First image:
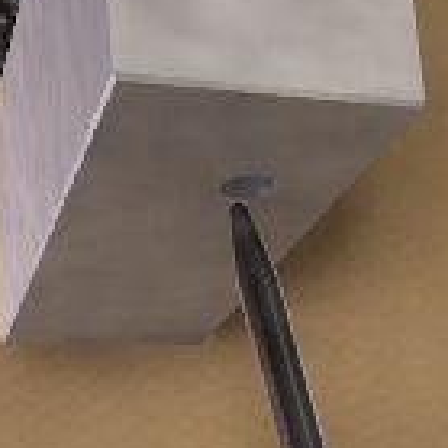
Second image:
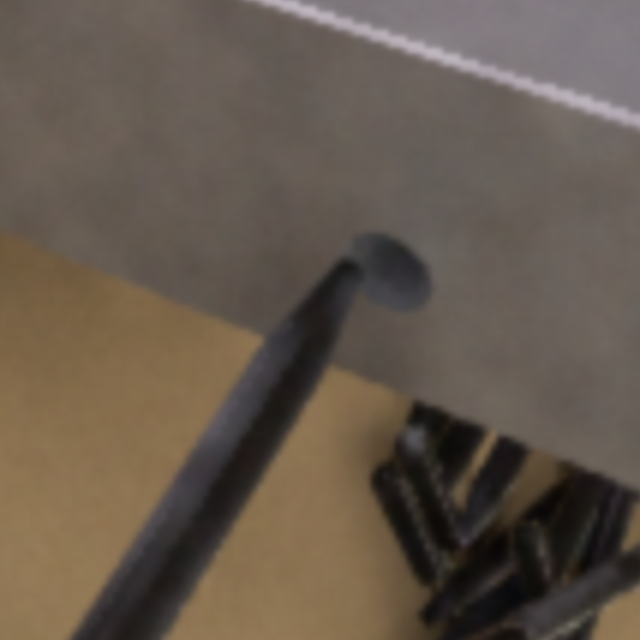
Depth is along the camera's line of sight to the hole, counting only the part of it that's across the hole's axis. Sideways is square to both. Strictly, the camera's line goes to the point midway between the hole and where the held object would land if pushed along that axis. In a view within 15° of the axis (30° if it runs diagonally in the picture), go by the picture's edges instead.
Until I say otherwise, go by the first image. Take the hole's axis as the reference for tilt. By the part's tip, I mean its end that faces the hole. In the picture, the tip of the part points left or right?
left
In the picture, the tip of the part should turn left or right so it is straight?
right
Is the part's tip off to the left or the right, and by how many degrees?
The left, 10°
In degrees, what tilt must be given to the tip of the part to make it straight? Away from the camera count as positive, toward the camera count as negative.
+5°
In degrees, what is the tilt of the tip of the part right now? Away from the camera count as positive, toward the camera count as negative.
-5°
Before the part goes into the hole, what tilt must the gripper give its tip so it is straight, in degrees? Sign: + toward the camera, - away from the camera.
-5°
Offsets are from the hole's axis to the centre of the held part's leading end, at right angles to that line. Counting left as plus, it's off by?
1.7 mm
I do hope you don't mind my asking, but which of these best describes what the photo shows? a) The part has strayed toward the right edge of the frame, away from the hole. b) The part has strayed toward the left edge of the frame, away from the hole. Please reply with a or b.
b
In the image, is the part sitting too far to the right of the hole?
No
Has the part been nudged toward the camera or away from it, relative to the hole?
Away from it
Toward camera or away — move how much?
1.5 mm toward the camera.
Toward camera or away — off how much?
1.5 mm away from the camera.
